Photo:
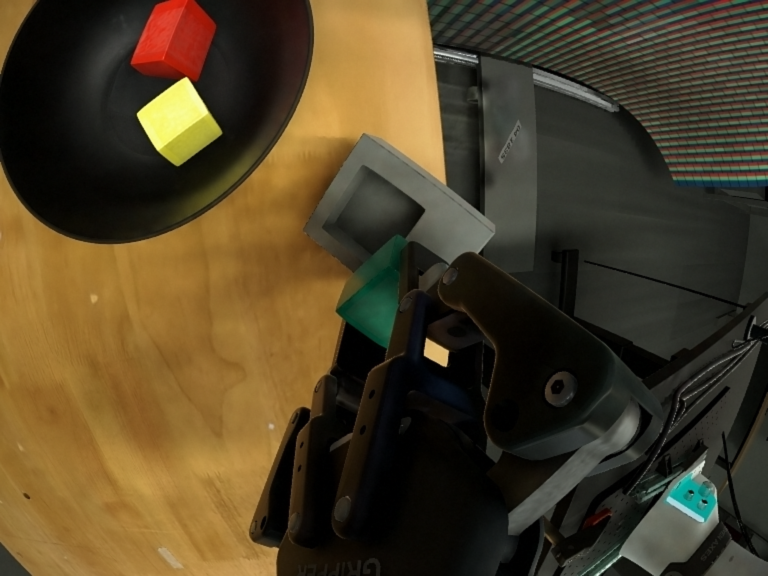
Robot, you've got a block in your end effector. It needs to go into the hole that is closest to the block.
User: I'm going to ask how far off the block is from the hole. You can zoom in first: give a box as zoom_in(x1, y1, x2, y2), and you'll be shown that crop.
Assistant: zoom_in(200, 90, 560, 450)
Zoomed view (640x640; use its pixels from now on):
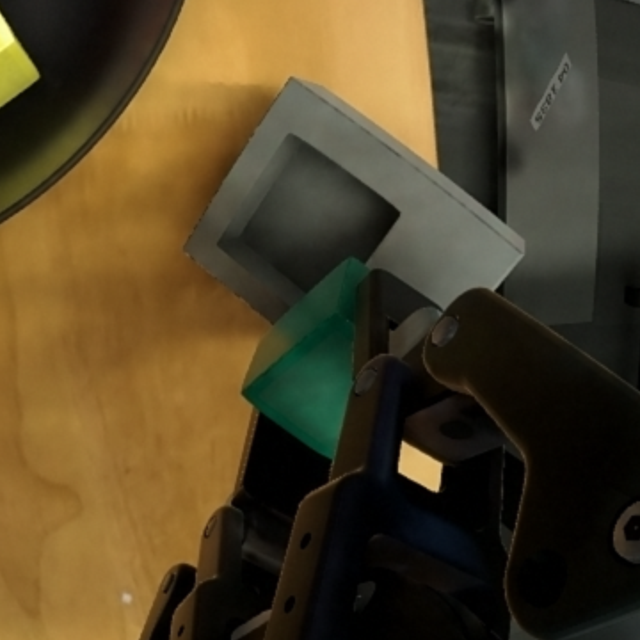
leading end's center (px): (352, 337)
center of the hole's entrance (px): (304, 229)
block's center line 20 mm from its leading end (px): (345, 385)
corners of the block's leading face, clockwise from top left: (259, 337), (353, 250), (448, 338), (351, 411)
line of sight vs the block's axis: 33 deg
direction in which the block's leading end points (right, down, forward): [0.11, -0.56, 0.82]
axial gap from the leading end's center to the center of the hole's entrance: 7 mm
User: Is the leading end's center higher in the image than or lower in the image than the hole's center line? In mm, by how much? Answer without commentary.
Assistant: lower, 26 mm
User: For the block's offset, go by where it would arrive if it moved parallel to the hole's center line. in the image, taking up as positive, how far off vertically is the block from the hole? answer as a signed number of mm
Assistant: -26 mm
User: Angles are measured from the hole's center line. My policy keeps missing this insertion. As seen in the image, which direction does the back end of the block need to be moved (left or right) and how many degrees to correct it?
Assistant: Left, 11 degrees
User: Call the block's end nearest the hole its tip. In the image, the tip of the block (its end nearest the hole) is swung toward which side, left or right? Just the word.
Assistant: left
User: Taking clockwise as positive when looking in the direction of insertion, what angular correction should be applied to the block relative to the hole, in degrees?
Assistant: -11°
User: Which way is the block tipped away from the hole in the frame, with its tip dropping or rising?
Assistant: rising
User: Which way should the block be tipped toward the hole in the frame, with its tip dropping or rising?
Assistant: dropping
